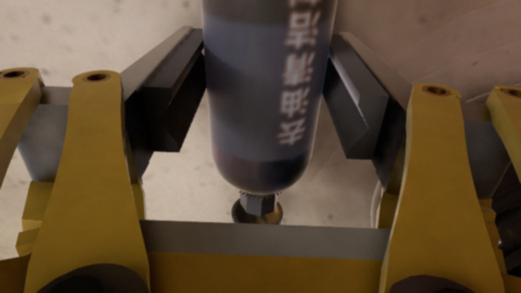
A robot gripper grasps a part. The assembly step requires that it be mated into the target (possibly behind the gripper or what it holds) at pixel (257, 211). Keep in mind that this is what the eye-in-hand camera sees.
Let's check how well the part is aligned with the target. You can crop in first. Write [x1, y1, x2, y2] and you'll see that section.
[180, 70, 380, 270]
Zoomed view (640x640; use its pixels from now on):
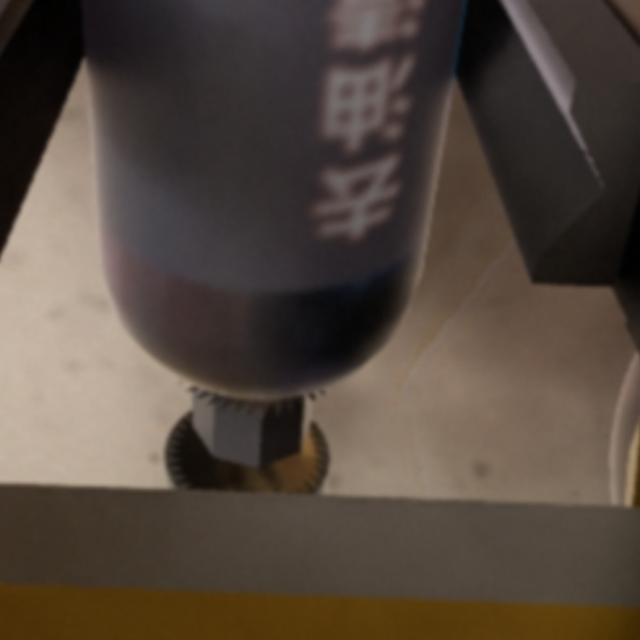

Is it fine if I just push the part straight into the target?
Yes. It's lined up and straight, so guide it straight in.
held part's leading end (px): (252, 423)
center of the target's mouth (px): (247, 452)
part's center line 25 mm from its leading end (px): (257, 312)
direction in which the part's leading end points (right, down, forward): [-0.04, 0.82, 0.58]
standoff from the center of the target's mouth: 7.3 mm
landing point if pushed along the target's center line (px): (251, 451)
